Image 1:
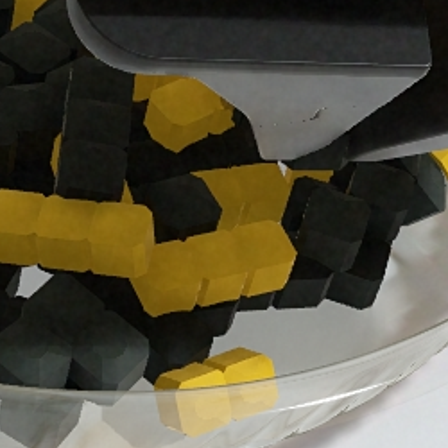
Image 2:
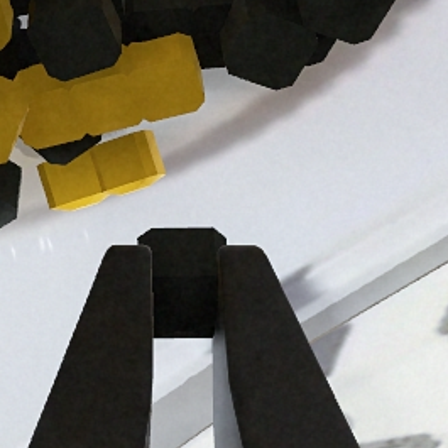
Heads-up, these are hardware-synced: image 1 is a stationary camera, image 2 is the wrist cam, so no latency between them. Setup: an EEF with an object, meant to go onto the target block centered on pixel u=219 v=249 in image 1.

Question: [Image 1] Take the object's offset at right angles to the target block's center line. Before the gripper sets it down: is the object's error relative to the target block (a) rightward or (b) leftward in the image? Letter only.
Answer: a

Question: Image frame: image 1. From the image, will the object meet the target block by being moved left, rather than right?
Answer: Yes

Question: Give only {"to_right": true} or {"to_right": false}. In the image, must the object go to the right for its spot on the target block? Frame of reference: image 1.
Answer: {"to_right": false}
